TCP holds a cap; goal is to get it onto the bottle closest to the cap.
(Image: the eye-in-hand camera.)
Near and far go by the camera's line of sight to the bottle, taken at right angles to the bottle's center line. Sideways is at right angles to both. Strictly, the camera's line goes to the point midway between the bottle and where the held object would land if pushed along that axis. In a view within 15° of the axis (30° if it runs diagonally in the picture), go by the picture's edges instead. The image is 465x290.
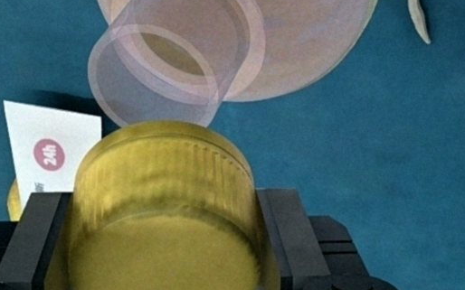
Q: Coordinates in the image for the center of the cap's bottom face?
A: (164, 191)
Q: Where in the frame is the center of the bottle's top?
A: (151, 85)
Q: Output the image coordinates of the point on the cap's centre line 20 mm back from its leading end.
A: (165, 277)
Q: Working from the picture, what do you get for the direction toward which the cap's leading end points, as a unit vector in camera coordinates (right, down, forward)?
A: [-0.04, -0.62, 0.78]
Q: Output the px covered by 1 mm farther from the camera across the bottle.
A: 4.3
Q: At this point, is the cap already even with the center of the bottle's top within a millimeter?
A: No
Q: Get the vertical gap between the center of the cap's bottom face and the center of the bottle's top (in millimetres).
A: 18.2 mm
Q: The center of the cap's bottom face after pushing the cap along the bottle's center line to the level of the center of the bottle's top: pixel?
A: (197, 132)
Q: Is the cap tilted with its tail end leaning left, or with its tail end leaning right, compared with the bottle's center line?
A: Right
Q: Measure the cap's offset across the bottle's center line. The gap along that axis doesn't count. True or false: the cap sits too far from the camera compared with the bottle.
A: True
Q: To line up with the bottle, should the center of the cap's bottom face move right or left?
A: Left
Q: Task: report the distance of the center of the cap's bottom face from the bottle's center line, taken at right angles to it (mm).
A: 12.2 mm
